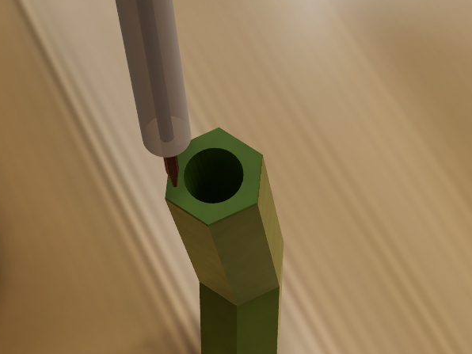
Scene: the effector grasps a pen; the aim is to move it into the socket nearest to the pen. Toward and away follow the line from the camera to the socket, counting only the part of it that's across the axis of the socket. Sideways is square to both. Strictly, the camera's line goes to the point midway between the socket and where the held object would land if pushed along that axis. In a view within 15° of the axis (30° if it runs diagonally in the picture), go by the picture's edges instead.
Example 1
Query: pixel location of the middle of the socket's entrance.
(213, 175)
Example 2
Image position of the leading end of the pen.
(174, 185)
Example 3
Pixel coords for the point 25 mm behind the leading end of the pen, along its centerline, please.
(161, 106)
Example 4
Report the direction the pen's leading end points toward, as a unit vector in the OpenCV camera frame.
[-0.05, 0.40, 0.91]
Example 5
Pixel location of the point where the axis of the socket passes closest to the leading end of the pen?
(211, 169)
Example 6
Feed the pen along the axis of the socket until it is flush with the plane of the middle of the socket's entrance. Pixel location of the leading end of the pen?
(177, 191)
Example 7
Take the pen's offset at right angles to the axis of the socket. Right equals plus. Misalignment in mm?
-6.9 mm
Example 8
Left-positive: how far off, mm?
6.9 mm
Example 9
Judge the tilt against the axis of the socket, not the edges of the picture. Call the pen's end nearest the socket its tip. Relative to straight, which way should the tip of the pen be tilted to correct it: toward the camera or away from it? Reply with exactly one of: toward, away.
away
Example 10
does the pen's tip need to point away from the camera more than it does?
yes
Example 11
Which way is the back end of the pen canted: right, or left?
It's canted right.
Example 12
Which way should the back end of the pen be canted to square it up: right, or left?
It should be canted left.
